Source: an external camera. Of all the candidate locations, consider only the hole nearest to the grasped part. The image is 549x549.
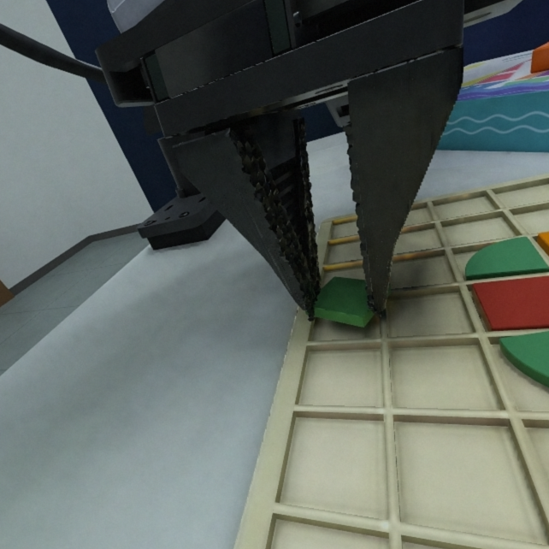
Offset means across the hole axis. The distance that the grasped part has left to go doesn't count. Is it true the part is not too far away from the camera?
No

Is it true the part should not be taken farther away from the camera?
Yes

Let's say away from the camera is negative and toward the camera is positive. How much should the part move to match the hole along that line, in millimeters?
+3.3 mm

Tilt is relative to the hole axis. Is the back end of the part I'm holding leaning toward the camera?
No.

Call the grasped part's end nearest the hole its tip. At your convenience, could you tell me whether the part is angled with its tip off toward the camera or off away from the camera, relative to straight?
Toward

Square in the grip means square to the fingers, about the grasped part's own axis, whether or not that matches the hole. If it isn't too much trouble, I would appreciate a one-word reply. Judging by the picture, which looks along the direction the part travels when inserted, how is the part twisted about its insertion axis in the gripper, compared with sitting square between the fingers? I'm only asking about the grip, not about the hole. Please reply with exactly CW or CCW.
CW

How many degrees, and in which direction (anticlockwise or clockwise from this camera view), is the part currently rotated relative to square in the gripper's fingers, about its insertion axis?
17.8°, clockwise

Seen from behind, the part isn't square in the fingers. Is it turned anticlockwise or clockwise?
clockwise

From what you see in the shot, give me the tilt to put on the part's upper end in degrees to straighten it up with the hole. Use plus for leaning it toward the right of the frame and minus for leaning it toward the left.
-2.9°

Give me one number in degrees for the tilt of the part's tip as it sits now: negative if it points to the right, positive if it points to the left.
+2.9°

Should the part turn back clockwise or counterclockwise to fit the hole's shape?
counterclockwise

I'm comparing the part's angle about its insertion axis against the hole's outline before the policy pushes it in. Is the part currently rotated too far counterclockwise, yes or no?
No.

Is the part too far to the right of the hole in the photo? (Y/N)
Y
